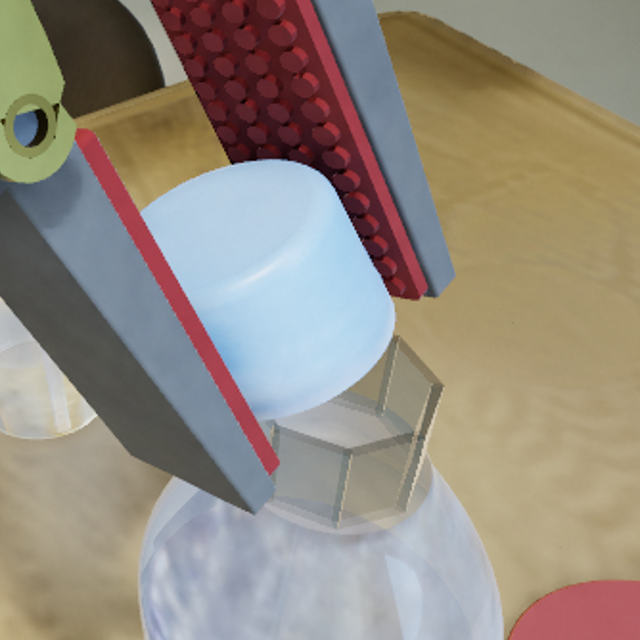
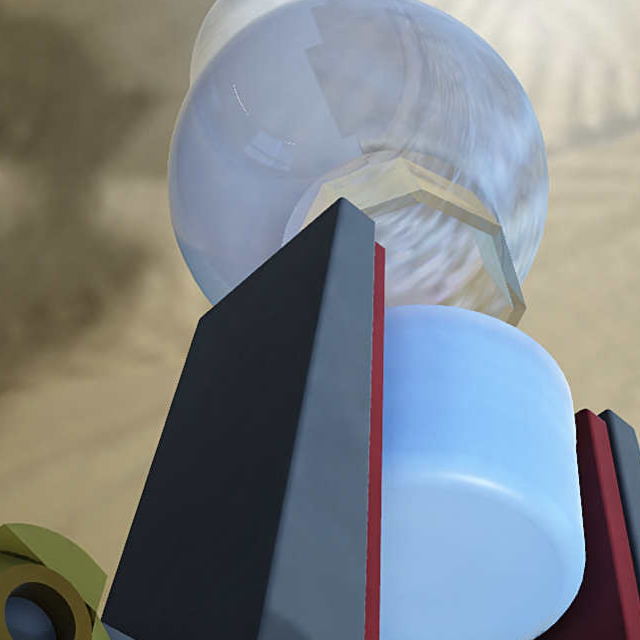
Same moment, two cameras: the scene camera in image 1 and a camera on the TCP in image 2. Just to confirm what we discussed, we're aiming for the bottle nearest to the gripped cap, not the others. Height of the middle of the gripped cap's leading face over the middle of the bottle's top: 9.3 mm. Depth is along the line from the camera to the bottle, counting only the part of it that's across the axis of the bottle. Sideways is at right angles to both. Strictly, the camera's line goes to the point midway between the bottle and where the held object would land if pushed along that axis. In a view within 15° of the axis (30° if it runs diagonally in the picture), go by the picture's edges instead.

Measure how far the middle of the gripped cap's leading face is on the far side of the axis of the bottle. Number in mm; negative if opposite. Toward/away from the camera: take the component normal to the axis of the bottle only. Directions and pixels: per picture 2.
8.5
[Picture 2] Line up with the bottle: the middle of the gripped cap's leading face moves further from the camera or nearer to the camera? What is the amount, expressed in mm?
nearer, 8.5 mm
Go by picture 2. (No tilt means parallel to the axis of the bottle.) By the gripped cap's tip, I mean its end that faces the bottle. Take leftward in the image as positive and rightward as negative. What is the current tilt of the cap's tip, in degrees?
-16°
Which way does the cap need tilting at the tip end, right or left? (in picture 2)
Left
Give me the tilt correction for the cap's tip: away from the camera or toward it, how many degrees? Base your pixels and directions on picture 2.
Away from the camera, 18°
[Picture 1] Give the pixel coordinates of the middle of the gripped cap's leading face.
(272, 343)
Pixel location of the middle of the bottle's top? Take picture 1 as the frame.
(336, 382)
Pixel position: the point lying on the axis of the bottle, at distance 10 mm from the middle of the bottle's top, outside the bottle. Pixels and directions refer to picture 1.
(343, 336)
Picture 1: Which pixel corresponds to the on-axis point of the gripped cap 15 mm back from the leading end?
(229, 266)
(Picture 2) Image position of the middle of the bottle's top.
(411, 303)
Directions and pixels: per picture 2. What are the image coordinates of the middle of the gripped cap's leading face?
(424, 410)
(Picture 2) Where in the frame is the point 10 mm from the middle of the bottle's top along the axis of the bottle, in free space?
(424, 333)
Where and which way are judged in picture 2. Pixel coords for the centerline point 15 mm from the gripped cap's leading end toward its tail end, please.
(422, 518)
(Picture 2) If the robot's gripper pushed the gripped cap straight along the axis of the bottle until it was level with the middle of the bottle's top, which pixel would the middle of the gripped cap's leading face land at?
(412, 378)
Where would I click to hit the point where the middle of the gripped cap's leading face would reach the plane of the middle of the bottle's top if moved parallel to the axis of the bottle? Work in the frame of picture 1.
(269, 384)
